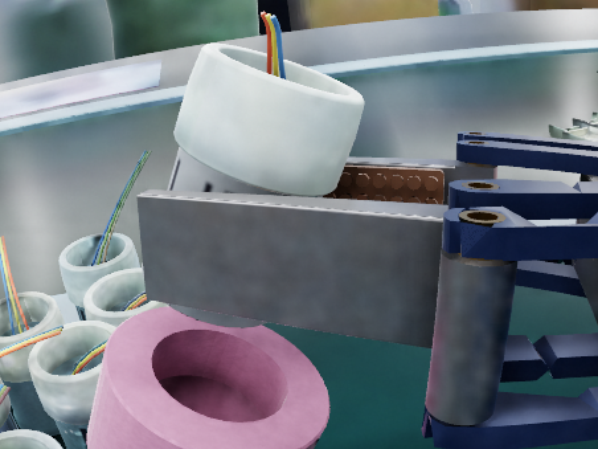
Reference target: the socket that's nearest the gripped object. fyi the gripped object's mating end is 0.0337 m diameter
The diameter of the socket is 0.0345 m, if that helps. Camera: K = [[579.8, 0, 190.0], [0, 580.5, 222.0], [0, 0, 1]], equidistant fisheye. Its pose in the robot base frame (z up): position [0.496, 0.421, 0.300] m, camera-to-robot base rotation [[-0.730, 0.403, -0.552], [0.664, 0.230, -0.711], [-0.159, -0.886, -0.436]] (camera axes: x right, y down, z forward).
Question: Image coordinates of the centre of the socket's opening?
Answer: (221, 372)

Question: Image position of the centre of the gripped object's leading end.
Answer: (211, 284)

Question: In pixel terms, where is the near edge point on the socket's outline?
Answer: (207, 416)

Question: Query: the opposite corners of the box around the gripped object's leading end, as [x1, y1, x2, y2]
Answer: [141, 246, 279, 329]

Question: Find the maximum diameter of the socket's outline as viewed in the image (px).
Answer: 141

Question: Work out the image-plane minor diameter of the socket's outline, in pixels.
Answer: 85

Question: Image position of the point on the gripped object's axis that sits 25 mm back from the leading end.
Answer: (244, 189)

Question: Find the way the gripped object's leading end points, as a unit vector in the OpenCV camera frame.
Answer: [-0.27, 0.87, 0.42]

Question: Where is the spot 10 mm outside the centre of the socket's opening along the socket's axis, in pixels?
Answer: (232, 340)

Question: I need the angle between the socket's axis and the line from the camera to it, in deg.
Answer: 53

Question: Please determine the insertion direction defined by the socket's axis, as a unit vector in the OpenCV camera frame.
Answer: [-0.25, 0.88, 0.40]

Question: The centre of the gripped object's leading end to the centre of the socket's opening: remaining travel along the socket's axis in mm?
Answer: 19.7 mm

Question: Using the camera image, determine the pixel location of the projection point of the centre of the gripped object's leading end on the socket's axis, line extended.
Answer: (244, 306)

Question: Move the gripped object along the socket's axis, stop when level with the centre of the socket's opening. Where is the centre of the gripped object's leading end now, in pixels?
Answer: (190, 349)

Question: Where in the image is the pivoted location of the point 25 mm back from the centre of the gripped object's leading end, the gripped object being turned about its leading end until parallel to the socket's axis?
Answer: (241, 187)

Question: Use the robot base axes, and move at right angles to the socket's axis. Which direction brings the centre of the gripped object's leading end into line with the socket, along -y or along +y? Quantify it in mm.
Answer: 9.6 mm +y

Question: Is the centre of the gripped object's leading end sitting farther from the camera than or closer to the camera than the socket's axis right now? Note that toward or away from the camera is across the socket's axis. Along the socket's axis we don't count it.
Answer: Farther

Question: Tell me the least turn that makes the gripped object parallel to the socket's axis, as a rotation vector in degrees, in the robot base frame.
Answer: [2, 0, 0]

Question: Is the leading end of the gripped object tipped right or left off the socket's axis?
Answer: Left

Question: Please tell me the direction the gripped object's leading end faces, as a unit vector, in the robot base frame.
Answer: [0.32, -0.28, -0.91]
